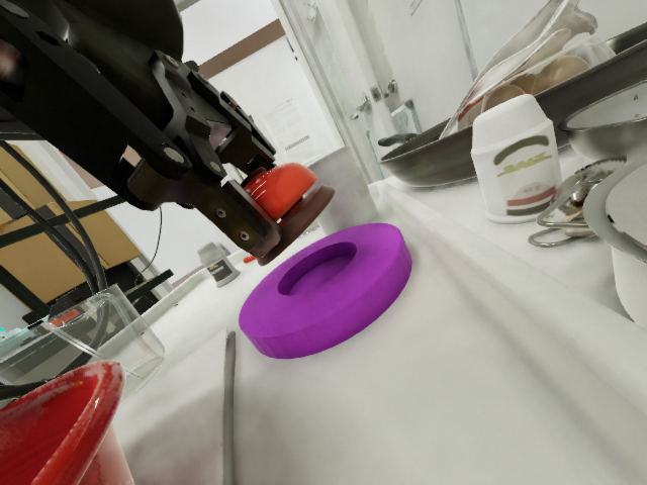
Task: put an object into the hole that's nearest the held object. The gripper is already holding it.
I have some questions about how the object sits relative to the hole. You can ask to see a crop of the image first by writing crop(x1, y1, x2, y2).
crop(170, 90, 450, 370)
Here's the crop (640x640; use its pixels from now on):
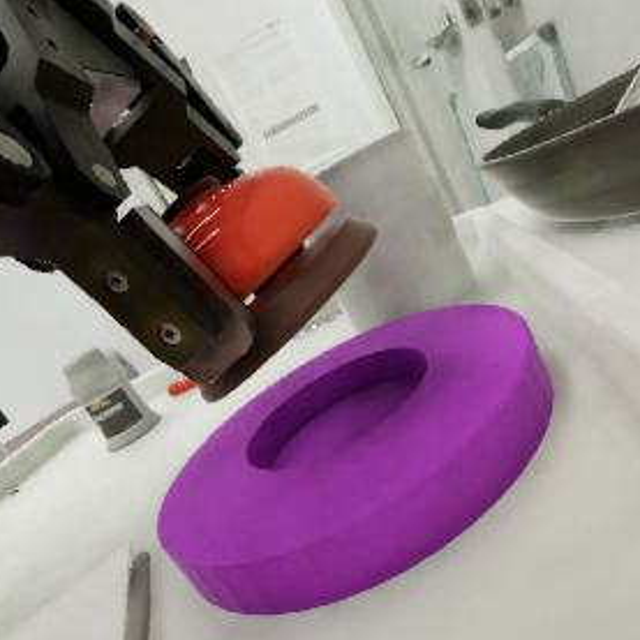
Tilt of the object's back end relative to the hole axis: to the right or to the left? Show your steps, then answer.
Bottom at (293, 315)
30 mm back along its center line: (218, 242)
If it were straight, that would be at (241, 225)
The difference has a component of 28.5 px to the left
At about 3.51 px/mm, that's 28.5 / 3.51 = 8.1 mm
Its back end leans asin(8.1 / 30) = 16° that way, so its bottom points to the right
Answer: left
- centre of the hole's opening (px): (334, 402)
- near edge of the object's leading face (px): (302, 332)
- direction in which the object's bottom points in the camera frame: [0.69, 0.68, 0.25]
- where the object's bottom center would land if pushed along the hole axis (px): (352, 417)
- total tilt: 16°
